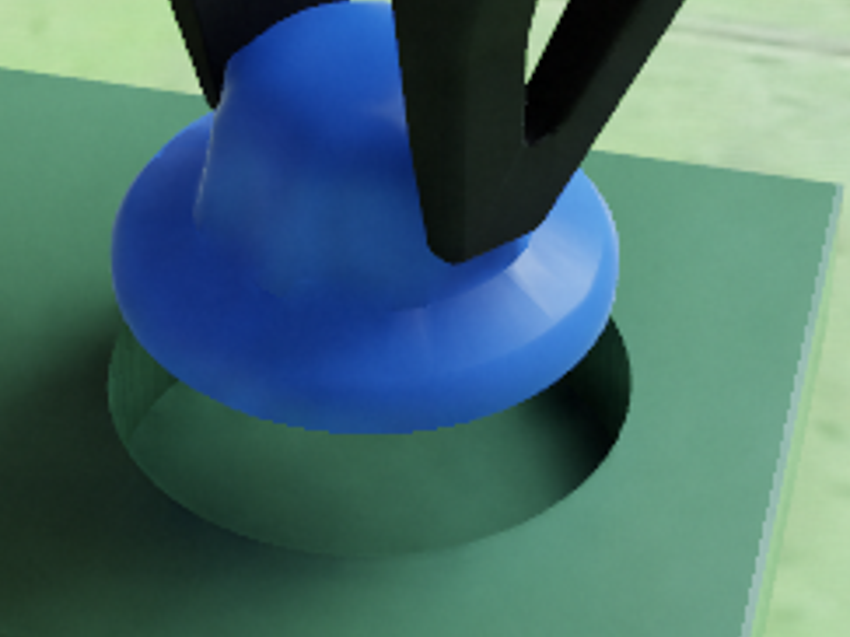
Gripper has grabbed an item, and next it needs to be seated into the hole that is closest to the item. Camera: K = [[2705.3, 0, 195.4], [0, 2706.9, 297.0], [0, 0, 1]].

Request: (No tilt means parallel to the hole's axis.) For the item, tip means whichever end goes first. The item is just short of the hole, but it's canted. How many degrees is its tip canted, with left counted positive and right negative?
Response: +2°
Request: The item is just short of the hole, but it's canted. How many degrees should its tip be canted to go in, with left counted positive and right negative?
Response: -2°
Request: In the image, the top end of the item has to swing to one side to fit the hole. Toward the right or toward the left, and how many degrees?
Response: Toward the left, 2°
